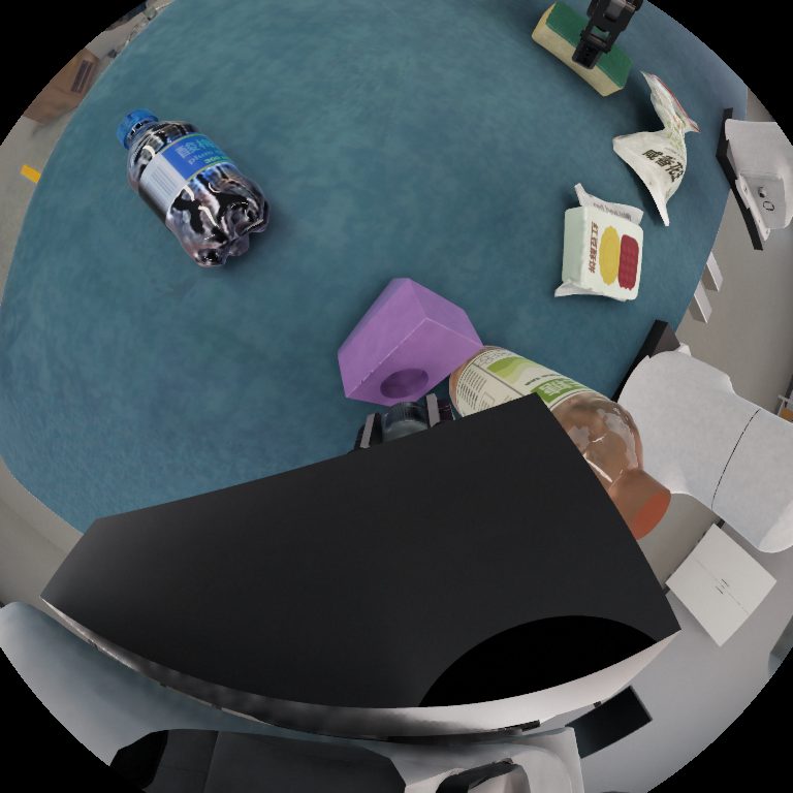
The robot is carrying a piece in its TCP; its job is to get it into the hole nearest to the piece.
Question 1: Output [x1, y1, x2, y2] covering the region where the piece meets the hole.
[340, 320, 470, 450]
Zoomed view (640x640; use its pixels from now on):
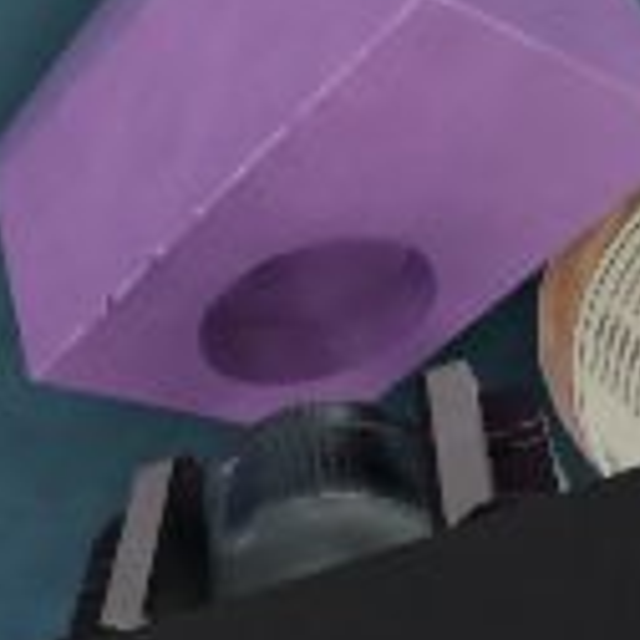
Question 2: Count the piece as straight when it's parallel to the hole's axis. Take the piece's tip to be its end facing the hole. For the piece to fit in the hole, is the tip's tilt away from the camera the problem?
Yes
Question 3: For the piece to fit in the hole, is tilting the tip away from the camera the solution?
No
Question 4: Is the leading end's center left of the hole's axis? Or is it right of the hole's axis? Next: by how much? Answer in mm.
6 mm left
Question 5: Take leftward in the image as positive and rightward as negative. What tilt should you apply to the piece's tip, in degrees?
7°
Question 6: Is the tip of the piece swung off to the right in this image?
Yes.
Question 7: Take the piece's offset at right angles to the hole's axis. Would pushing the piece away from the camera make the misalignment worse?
Yes
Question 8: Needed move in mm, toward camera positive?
7 mm
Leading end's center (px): [329, 492]
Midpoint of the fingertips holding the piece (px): [329, 500]
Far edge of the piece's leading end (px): [351, 575]
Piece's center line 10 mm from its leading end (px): [335, 549]
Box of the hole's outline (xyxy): [197, 237, 438, 384]
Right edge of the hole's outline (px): [437, 278]
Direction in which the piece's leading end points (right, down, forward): [-0.05, -0.64, 0.77]
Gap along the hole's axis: 21 mm
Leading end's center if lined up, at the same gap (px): [364, 455]
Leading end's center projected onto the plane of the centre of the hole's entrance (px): [287, 354]
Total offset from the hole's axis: 9 mm
